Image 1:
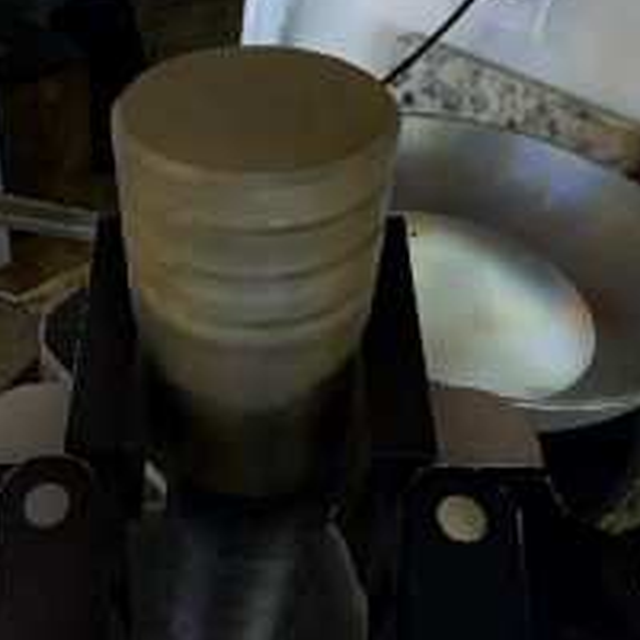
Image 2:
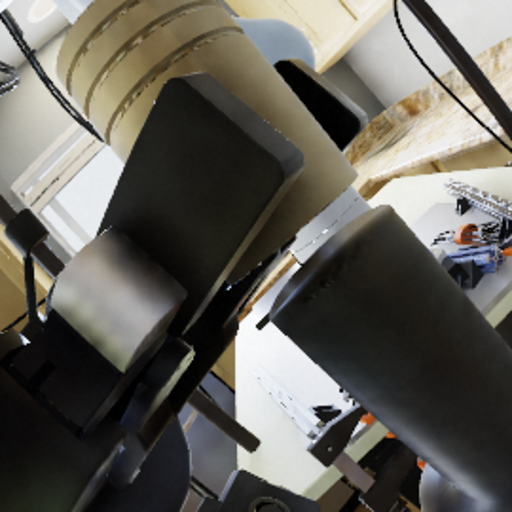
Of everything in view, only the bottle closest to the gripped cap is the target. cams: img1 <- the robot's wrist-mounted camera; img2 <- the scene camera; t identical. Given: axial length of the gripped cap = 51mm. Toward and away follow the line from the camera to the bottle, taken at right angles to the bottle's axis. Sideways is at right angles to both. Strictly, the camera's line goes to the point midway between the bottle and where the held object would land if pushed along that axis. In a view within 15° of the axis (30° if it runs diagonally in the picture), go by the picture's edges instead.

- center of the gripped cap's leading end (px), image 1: x=247, y=411
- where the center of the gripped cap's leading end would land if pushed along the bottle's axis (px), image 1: x=242, y=442
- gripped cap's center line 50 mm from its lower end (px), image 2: x=126, y=28
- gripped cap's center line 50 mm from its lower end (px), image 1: x=254, y=109
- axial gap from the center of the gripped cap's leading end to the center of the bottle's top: 0.0075 m
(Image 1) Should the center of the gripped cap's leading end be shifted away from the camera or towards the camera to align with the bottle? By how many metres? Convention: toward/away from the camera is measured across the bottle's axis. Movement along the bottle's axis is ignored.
away, 0.0028 m
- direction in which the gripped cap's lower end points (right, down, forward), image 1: [0.03, 0.76, 0.65]
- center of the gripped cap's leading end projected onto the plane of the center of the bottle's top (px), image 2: x=322, y=259
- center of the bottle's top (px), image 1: x=260, y=431
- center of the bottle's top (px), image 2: x=327, y=260
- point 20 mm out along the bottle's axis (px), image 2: x=248, y=175
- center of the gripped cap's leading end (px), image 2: x=293, y=229
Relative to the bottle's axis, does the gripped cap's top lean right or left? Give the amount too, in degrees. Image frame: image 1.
left, 5 degrees
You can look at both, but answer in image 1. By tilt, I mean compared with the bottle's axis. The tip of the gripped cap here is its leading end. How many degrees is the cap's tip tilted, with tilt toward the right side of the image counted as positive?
5°
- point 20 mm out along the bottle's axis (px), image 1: x=276, y=343
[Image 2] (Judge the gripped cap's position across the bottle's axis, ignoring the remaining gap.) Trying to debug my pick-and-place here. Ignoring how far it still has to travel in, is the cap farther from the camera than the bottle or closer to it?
Farther
